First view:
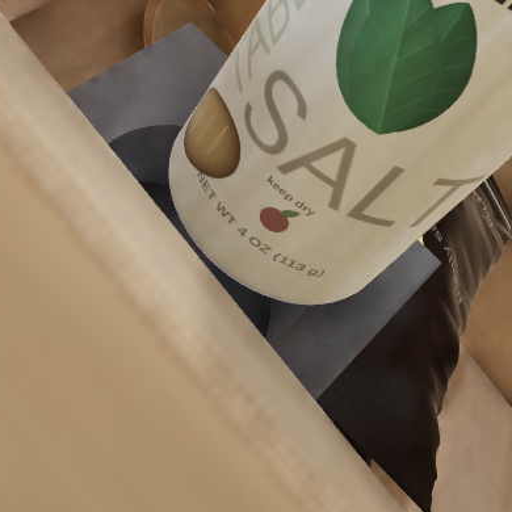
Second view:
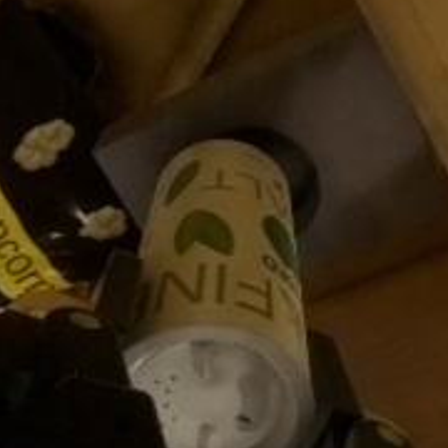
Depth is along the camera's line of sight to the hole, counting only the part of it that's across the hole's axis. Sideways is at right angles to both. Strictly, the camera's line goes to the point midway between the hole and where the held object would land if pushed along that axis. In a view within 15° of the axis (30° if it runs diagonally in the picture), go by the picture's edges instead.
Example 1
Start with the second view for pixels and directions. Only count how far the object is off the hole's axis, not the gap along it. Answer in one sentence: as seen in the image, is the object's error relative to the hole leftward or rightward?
Its error is leftward.
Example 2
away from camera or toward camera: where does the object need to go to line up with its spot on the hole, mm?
away from camera, 2.5 mm
